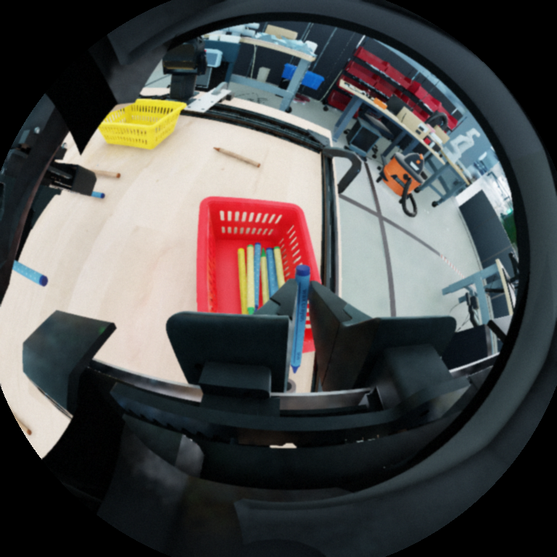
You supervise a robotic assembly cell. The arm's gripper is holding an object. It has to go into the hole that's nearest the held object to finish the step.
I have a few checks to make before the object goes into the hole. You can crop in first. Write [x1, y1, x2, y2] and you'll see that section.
[240, 320, 340, 420]
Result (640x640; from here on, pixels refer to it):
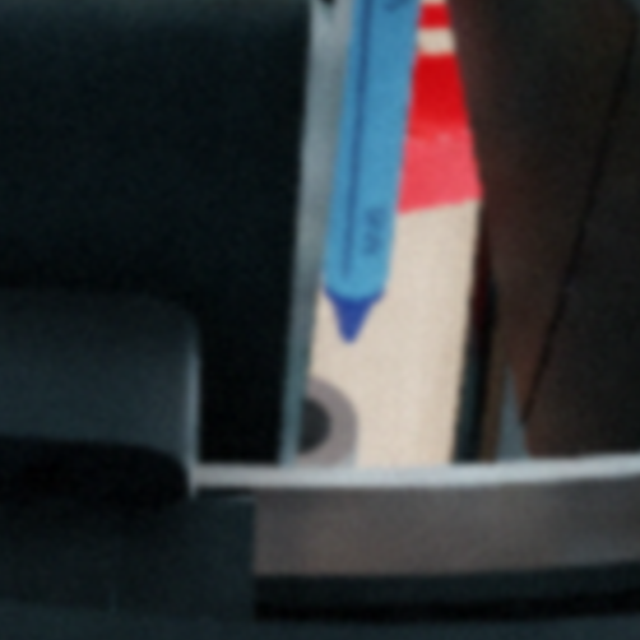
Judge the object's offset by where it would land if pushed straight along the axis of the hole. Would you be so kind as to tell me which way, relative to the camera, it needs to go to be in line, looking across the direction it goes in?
Toward the camera
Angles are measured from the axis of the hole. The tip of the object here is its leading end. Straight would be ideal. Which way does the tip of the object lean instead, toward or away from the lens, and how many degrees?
Away from the lens, 3°
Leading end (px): (348, 337)
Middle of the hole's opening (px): (293, 424)
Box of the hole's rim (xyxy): [255, 394, 331, 455]
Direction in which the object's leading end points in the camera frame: [0.00, 0.87, 0.49]
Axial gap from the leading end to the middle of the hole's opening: 10.1 mm
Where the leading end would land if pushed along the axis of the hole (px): (345, 383)
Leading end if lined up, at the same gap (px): (294, 379)
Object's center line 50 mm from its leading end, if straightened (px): (368, 32)
